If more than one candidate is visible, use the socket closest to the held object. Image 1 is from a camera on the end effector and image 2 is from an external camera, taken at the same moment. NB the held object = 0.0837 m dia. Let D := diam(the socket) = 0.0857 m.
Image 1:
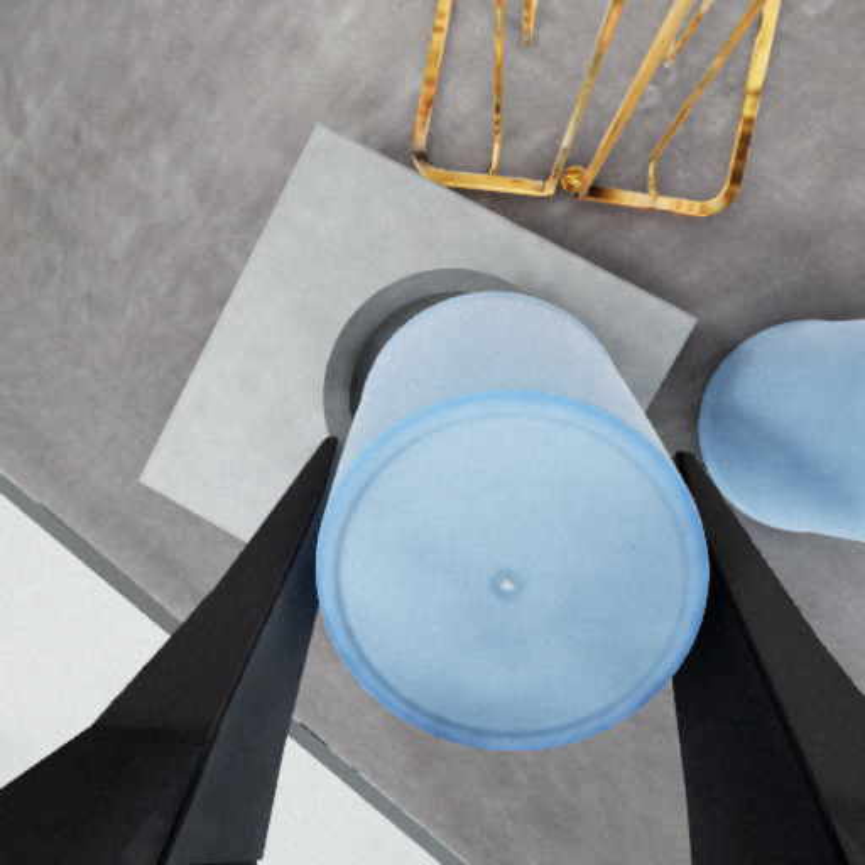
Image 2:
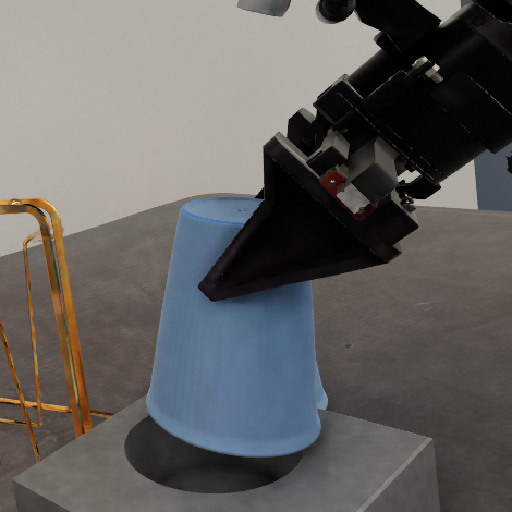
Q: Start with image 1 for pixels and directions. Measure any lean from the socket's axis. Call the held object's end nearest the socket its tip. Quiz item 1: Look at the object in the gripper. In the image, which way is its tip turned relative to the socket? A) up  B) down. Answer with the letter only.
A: A
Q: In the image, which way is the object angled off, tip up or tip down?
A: Tip up
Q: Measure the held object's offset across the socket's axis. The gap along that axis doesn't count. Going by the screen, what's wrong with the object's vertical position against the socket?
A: It's low
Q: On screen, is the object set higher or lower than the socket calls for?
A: lower
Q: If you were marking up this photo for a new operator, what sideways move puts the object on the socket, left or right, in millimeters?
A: Left, 14 mm
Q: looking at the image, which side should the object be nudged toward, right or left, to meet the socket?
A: left
